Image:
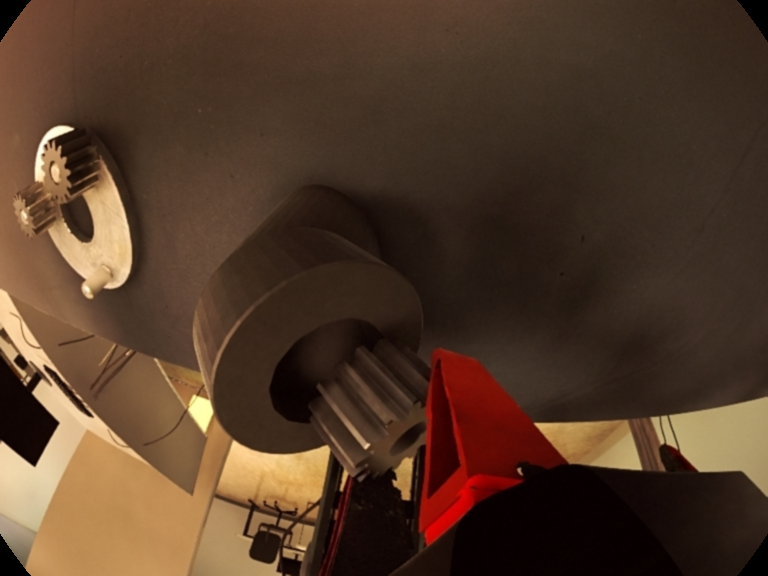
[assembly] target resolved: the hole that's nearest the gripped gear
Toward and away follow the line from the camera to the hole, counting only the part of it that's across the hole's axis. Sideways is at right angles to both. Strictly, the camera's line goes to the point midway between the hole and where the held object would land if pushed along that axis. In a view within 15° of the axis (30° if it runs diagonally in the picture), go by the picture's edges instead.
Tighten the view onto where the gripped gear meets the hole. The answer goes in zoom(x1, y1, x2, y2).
zoom(190, 230, 460, 500)
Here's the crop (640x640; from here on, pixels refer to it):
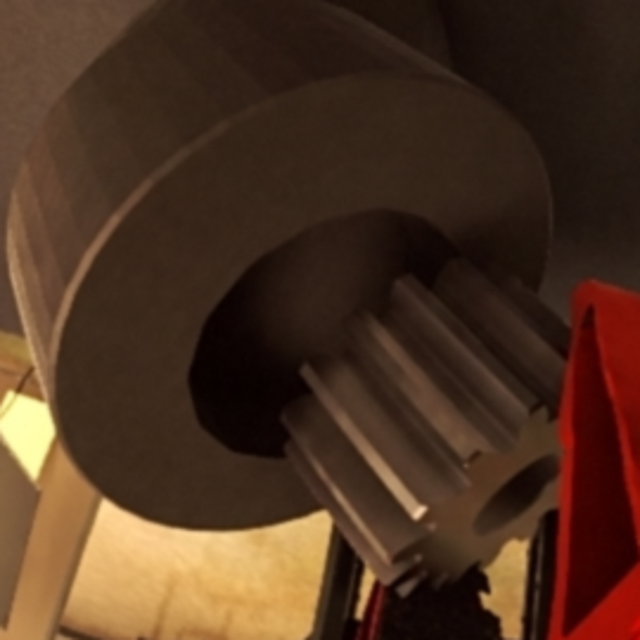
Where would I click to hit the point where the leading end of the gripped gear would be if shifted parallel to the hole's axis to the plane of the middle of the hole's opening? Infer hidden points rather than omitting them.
(395, 360)
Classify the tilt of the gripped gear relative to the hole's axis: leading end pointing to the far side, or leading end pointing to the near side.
near side
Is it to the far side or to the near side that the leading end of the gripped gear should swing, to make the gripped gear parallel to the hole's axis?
far side
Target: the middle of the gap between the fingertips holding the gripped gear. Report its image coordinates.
(492, 409)
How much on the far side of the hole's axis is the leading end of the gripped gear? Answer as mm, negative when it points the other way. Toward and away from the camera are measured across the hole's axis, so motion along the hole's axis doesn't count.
11.5
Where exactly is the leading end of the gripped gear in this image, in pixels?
(406, 373)
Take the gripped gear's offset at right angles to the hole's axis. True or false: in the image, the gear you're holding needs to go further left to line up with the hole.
True
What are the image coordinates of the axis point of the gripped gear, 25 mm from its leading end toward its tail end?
(518, 494)
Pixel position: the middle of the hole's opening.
(337, 346)
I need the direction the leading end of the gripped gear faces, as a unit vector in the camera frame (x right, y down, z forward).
[-0.61, -0.48, 0.63]
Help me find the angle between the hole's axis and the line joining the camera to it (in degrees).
51°
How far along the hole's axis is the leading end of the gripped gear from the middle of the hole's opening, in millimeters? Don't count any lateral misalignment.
3.0 mm
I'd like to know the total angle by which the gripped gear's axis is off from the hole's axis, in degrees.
4°
